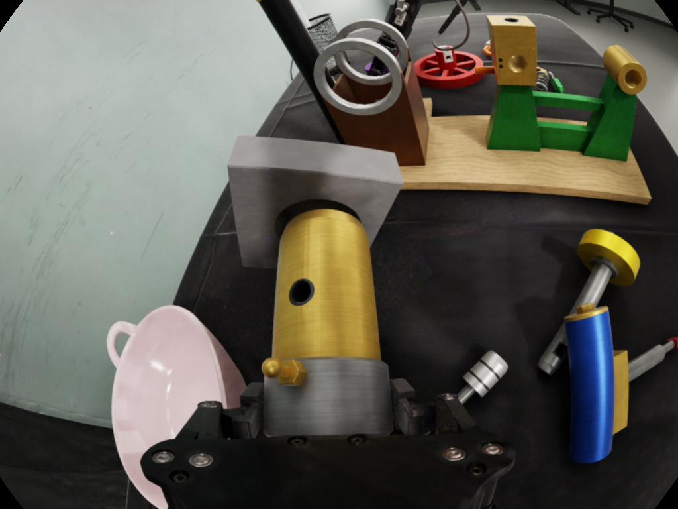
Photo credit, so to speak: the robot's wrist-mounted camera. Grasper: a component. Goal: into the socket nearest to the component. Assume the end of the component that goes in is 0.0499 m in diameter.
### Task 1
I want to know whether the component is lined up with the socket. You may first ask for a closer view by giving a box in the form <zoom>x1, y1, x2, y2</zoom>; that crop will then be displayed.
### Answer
<zoom>210, 110, 550, 450</zoom>
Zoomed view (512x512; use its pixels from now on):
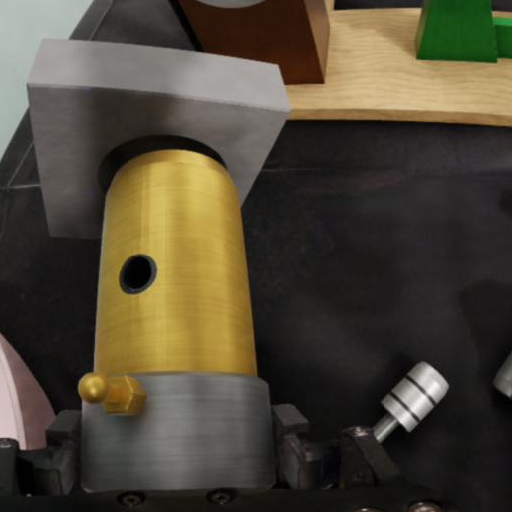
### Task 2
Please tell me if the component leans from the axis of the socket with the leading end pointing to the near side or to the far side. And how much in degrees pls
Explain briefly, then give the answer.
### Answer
If it were straight, the component would be seen about 54° from end-on
It's seen about 53° from end-on
Its tail end leans 54 - 53 = 1° to the near side, so its leading end points to the far side
=> 1 degree to the far side
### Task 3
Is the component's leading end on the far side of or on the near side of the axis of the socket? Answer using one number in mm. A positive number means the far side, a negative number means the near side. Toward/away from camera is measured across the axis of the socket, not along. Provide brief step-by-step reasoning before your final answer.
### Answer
Leading end at [172, 189], socket at [162, 179]
Gap along the axis ≈ 8.6 mm
Pushed straight in, it lands at [171, 171]
Its miss has a component of 7.8 px to the near side
Scale that way ≈ 1.52 px/mm
Offset = 7.8 / 1.52 = 5.1 mm
=> -5.1
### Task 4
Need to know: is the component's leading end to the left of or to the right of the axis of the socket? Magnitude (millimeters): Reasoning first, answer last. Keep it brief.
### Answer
Leading end at [172, 189], socket at [162, 179]
Gap along the axis ≈ 8.6 mm
Pushed straight in, it lands at [171, 171]
Its miss has a component of 9.3 px right
Scale that way ≈ 2.5 px/mm
Offset = 9.3 / 2.5 = 3.7 mm
=> 3.7 mm right
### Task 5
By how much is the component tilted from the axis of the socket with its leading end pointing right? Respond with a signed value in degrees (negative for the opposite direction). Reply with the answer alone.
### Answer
1
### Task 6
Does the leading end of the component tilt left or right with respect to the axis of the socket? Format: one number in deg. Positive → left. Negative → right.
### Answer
-1
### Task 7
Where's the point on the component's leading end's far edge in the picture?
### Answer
[172, 221]
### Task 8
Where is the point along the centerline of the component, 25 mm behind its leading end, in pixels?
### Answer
[172, 246]
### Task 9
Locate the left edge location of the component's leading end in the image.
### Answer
[111, 189]
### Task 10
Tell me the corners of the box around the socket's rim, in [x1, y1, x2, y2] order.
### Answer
[96, 134, 227, 214]
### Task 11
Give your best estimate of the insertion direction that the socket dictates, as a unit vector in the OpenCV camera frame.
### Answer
[-0.05, -0.85, 0.52]
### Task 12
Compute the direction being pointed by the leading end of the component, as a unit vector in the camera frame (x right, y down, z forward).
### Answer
[-0.04, -0.84, 0.54]
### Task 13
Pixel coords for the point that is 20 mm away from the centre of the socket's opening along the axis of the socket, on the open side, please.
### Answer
[162, 221]
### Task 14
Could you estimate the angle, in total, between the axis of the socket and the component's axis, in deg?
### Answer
1
